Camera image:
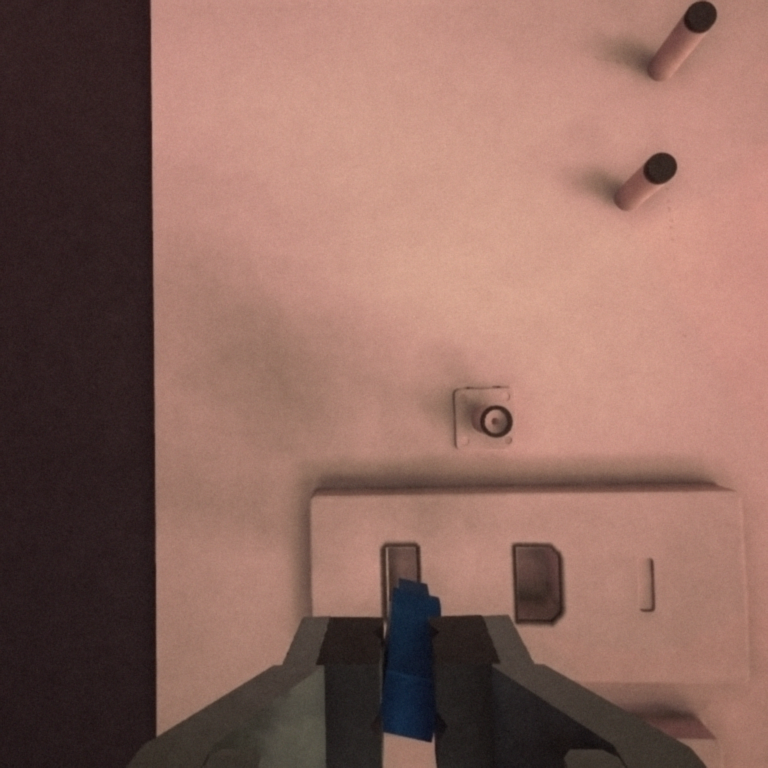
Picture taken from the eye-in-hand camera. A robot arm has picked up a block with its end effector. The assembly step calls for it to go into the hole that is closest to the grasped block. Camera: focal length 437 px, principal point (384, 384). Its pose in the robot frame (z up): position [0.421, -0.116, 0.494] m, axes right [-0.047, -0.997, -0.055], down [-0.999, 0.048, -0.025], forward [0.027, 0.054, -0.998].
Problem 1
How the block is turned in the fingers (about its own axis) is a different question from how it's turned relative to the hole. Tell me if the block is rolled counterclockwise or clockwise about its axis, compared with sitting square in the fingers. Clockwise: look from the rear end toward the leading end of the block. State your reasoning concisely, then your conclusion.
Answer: Across its leading end, its midline runs from (391, 619) to (421, 624)
Square in the fingers, that would run from (391, 622) to (421, 621)
So it's rolled about 11° clockwise
=> clockwise
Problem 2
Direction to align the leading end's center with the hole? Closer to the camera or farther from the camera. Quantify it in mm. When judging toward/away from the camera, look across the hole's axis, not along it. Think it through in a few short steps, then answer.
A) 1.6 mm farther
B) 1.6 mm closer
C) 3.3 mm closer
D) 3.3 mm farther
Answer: Leading end at (406, 621), hole at (401, 583)
Gap along the axis ≈ 26.4 mm
Pushed straight in, it lands at (406, 572)
Its miss has a component of 11.9 px closer to the camera
Scale that way ≈ 3.66 px/mm
Offset = 11.9 / 3.66 = 3.3 mm
=> D
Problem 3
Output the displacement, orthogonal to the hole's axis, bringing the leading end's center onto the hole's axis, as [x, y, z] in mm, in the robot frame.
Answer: [-3.2, 1.5, 0.0]
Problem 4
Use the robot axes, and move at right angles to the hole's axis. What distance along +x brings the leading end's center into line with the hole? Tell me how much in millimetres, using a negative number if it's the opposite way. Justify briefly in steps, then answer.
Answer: Move right ≈ -1.3 mm, along [-0.07, -1.00, 0.00]
Move farther from the camera ≈ 3.3 mm, along [-1.00, 0.07, 0.00]
x: -1.3 × -0.07 + 3.3 × -1.0 = -3.2 mm
=> -3.2
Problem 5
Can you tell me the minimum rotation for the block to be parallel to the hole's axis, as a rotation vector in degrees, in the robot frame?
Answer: [-1, -1, 0]
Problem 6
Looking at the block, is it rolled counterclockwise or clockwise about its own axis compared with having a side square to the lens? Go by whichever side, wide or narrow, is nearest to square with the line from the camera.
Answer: clockwise
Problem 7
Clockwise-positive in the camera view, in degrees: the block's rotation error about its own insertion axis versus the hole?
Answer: 11°
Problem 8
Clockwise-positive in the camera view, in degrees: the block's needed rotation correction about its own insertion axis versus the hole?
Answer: -11°
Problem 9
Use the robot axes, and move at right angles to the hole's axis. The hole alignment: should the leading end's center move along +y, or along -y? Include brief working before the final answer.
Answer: Move right ≈ -1.3 mm, along [-0.07, -1.00, 0.00]
Move farther from the camera ≈ 3.3 mm, along [-1.00, 0.07, 0.00]
y: -1.3 × -1.0 + 3.3 × 0.07 = 1.5 mm
=> +y
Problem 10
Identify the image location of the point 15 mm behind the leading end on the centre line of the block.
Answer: (408, 663)
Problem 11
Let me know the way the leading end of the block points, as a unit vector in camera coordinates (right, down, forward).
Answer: [0.03, 0.04, 1.00]
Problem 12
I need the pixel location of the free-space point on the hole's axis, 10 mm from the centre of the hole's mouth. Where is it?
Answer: (401, 600)
